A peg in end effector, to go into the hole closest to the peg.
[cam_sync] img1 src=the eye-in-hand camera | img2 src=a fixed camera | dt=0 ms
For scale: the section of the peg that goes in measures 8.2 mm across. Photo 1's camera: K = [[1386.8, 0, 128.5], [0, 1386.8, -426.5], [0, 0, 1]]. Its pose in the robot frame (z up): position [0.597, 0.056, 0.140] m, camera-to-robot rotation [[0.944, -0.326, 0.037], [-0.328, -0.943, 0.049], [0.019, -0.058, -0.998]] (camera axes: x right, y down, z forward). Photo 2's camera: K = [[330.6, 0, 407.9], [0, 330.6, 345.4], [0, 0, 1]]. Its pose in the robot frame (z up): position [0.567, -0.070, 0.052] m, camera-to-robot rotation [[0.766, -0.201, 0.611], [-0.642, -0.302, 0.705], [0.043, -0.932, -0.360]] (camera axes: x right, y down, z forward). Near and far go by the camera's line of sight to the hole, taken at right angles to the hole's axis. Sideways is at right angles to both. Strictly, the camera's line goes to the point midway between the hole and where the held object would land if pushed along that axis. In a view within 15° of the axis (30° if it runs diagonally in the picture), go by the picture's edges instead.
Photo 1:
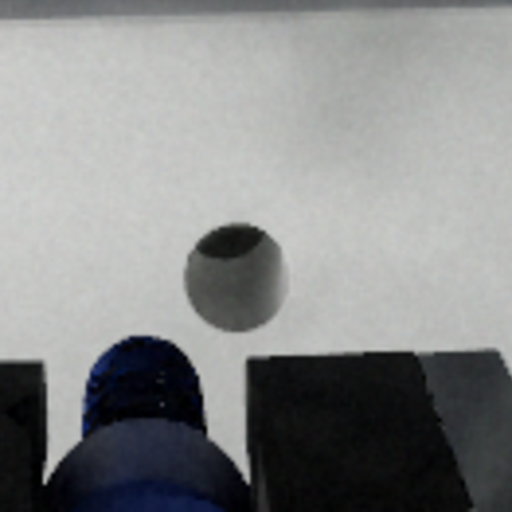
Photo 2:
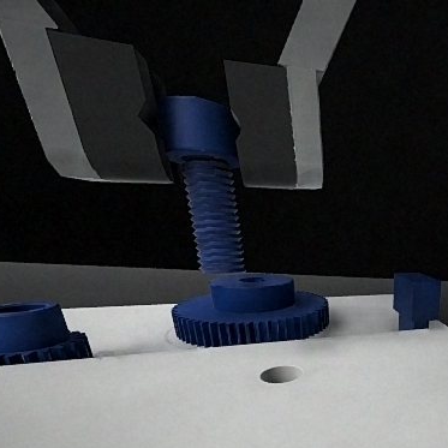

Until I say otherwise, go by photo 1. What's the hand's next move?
Tilt the peg's tail end 7° away from the camera, pivoting on its leading end. Move the peg 8.5 mm right and 3.2 mm away from the camera. Then guide it straight in.
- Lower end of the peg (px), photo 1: [143, 395]
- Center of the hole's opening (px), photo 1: [237, 278]
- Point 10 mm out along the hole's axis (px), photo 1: [250, 334]
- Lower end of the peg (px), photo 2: [223, 272]
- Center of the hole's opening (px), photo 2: [281, 373]
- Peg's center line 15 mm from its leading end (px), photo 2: [211, 192]
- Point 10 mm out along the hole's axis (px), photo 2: [277, 332]
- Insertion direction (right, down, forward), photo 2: [-0.04, 0.93, 0.36]
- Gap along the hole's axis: 22.8 mm
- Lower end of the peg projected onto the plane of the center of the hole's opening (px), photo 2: [239, 374]
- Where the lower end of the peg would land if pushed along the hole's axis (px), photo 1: [135, 255]
